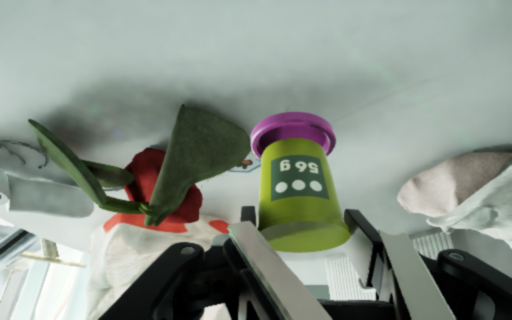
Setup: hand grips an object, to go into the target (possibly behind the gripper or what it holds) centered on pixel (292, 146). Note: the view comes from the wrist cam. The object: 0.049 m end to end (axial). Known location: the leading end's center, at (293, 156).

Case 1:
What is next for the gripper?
Tilt the object's back end 2° away from the camera, pivoting on its leading end. Then guide it straight in.
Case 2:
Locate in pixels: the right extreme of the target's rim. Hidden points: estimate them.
(329, 145)
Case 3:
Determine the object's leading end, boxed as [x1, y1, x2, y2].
[261, 136, 325, 172]
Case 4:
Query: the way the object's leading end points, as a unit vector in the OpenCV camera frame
[0.01, -0.84, 0.54]
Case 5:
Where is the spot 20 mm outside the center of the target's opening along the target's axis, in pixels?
(294, 177)
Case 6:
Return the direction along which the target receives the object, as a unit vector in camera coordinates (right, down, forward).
[0.03, -0.86, 0.51]
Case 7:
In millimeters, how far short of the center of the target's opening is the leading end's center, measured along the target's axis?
6 mm
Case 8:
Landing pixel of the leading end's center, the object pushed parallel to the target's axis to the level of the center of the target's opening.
(292, 147)
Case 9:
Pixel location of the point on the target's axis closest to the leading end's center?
(293, 155)
